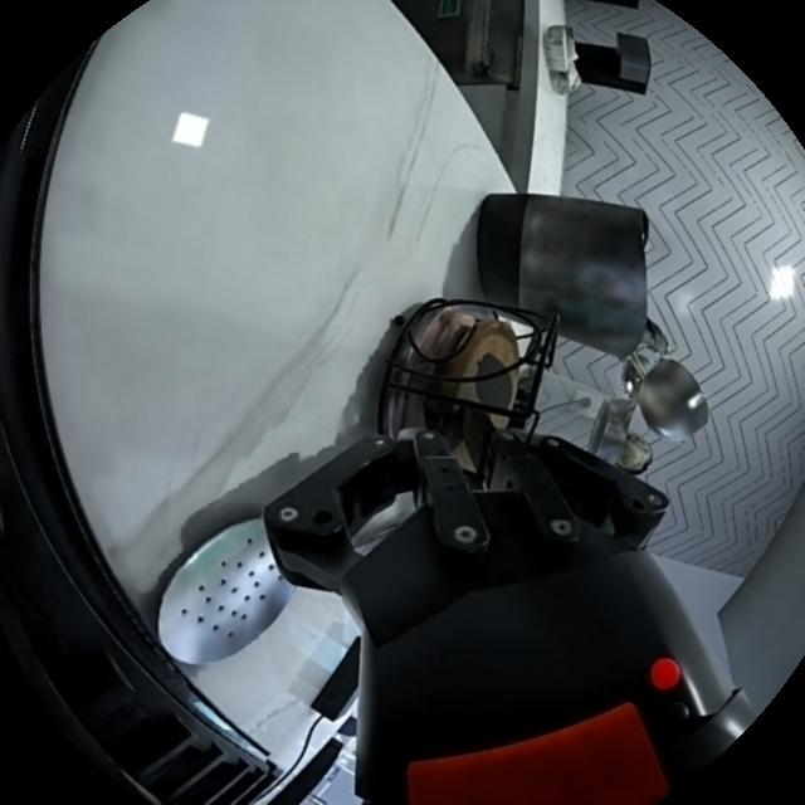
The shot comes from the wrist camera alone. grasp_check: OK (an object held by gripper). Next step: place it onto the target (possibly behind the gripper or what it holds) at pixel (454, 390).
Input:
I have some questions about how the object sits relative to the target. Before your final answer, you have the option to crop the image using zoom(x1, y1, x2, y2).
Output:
zoom(350, 300, 600, 550)
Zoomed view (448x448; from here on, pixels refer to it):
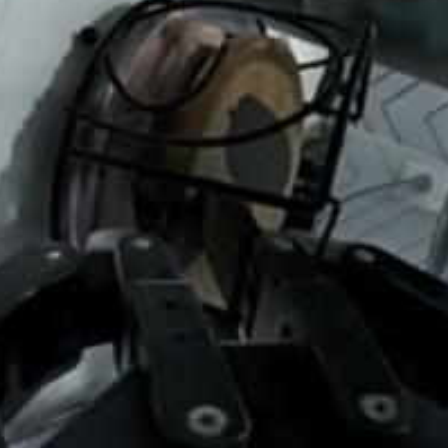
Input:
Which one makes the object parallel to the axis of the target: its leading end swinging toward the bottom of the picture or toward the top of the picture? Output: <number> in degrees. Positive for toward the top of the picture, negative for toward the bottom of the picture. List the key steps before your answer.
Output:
Leading end at (229,175)
10 mm back along its center line: (254,182)
If it were straight, that would be at (255,183)
The difference has a component of 0.5 px toward the top of the picture
At about 2.88 px/mm, that's 0.5 / 2.88 = 0.2 mm
Its rear end leans asin(0.2 / 10) = 1° that way, so its leading end points toward the bottom of the picture
Answer: 1
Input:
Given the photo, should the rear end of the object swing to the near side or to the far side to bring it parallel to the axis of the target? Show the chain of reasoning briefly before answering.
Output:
If it were straight, the object would be seen about 79° from end-on
It's seen about 67° from end-on
Its rear end leans 79 - 67 = 12° to the near side, so its leading end points to the far side
Answer: Far side
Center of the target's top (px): (188,162)
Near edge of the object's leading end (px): (162,155)
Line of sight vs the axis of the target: 74°
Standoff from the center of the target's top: 15.8 mm
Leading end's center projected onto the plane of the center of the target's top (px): (188,162)
